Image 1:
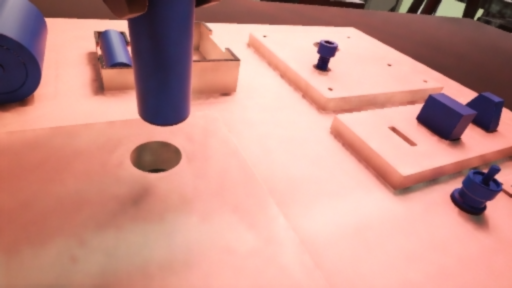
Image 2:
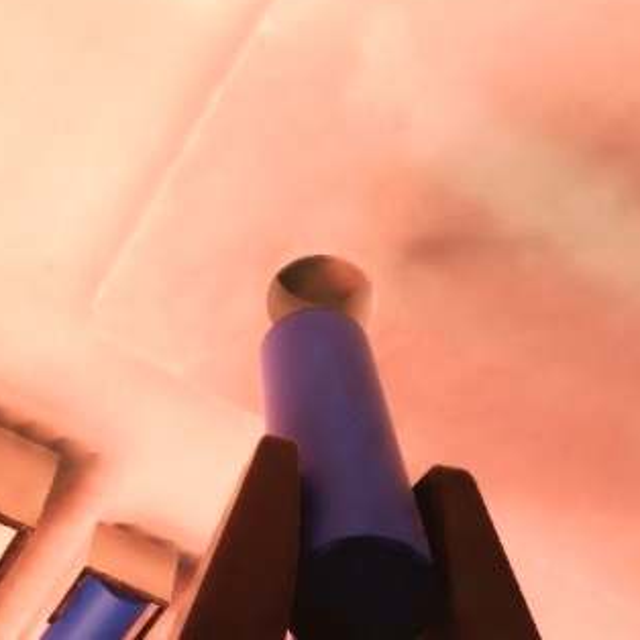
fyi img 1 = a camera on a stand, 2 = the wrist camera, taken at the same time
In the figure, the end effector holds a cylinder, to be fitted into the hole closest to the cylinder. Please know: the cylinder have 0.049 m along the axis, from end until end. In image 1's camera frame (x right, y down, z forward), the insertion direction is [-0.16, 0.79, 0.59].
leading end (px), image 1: [164, 110]
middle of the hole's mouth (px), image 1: [156, 155]
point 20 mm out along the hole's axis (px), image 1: [154, 106]
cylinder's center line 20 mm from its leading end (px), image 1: [162, 52]
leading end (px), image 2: [314, 355]
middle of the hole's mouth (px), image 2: [321, 303]
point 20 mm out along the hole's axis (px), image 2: [319, 377]
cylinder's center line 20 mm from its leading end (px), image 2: [329, 435]
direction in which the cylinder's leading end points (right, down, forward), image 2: [-0.06, -0.42, 0.91]
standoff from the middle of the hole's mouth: 19.9 mm
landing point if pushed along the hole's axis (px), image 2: [317, 283]
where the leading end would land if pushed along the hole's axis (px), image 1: [165, 159]
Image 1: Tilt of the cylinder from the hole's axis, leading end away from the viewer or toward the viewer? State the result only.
away
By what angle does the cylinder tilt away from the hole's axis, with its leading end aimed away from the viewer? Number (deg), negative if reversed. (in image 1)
8.0
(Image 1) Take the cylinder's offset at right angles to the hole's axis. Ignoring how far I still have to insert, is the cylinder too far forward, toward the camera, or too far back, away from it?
It's too far forward.
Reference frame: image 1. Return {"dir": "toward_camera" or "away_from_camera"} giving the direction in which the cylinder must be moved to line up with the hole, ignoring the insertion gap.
{"dir": "away_from_camera"}
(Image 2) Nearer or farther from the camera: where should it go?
farther
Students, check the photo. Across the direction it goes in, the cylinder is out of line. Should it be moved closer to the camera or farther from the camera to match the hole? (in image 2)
Farther
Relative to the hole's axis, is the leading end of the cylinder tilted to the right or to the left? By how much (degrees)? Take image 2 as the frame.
6.1° left
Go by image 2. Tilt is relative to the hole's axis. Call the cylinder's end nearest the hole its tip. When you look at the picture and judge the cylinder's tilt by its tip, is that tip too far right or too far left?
The tip is too far left.
